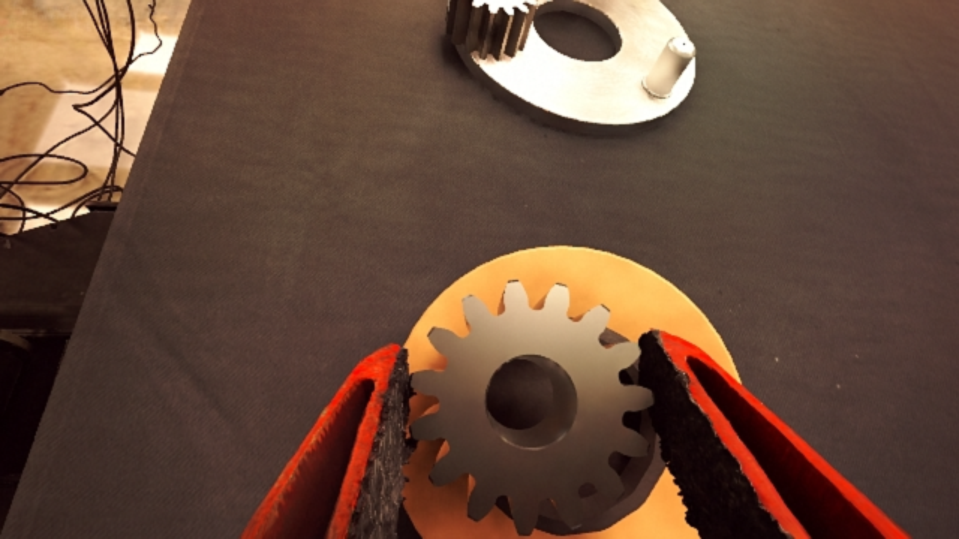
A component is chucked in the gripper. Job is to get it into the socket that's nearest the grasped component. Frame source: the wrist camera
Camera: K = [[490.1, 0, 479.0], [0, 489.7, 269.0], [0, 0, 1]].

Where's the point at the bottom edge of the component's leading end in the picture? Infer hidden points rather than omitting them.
(520, 496)

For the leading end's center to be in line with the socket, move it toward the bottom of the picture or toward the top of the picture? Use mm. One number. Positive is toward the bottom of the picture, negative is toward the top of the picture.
7

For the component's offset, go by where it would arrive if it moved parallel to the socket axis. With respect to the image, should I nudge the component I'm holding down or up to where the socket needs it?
down

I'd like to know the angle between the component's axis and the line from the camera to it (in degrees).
6 deg

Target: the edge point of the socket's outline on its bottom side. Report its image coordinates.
(565, 520)

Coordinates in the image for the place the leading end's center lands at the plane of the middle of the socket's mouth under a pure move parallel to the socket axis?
(518, 390)

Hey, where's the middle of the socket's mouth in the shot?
(562, 421)

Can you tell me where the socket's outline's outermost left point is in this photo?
(470, 420)

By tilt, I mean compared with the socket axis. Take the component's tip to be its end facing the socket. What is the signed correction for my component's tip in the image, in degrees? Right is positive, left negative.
5°

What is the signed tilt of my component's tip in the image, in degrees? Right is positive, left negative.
-5°

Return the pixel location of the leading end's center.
(518, 393)

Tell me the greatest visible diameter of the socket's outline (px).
192 px

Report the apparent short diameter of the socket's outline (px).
183 px

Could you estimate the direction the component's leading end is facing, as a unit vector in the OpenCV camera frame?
[-0.01, 0.20, 0.98]
